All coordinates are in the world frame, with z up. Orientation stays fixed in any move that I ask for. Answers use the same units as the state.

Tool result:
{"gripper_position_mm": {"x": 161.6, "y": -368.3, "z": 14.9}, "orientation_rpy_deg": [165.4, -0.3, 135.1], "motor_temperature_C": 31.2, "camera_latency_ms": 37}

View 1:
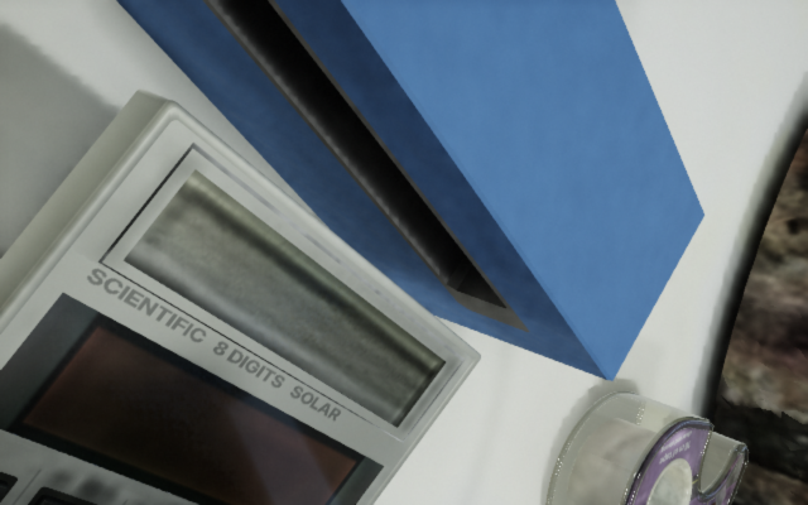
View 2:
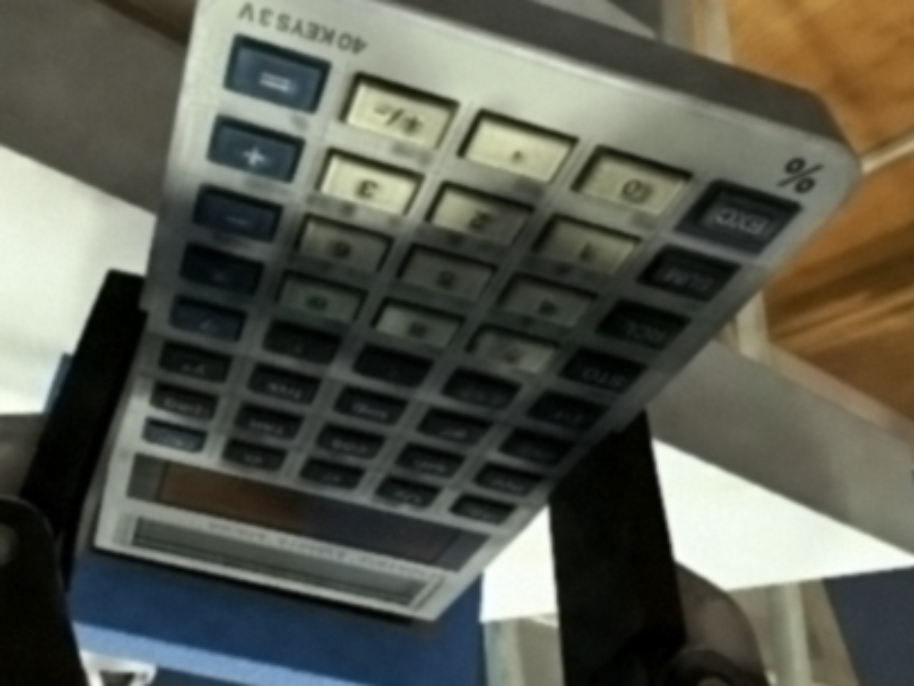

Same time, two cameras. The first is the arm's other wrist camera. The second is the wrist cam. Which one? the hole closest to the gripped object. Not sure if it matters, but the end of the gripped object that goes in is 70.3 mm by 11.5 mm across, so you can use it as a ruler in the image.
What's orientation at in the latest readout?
[165.4, -0.3, 135.1]
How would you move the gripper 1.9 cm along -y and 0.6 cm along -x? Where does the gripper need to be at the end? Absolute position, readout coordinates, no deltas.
{"x": 155.6, "y": -387.3, "z": 14.9}
